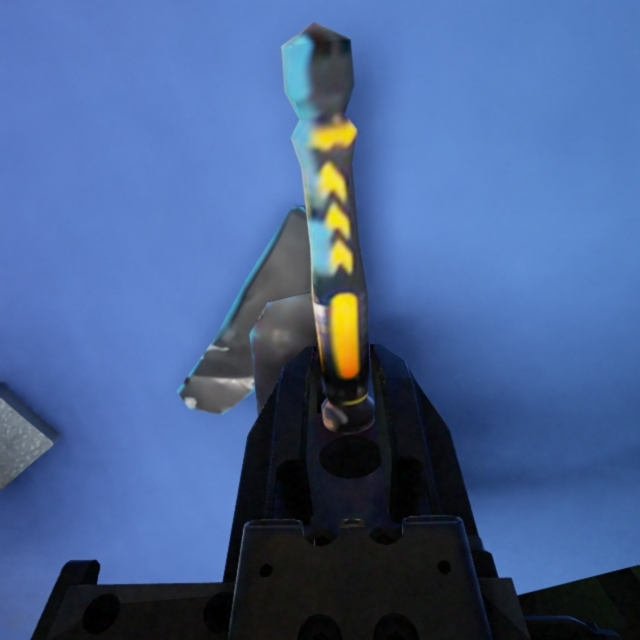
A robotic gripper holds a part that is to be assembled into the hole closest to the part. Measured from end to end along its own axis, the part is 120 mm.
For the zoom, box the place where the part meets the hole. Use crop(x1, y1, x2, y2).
crop(250, 260, 530, 540)
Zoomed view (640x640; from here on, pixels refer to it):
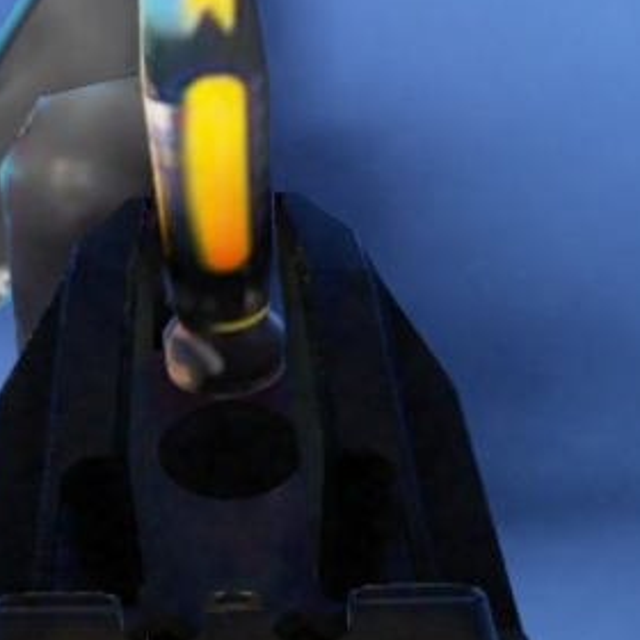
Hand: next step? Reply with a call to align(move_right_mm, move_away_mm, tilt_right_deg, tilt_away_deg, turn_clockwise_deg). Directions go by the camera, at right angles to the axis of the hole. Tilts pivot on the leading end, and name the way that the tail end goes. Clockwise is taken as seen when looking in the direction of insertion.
align(0.0, -10.8, 1, 0, 0)
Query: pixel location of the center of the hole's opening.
(231, 448)
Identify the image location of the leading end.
(225, 364)
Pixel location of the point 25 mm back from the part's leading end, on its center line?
(215, 246)
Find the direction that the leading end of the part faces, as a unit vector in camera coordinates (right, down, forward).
[0.10, 0.81, 0.59]
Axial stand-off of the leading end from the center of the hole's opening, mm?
6.8 mm
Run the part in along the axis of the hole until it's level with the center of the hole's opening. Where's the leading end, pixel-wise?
(227, 392)
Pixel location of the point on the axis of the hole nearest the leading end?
(229, 419)
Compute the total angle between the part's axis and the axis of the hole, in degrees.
0.8
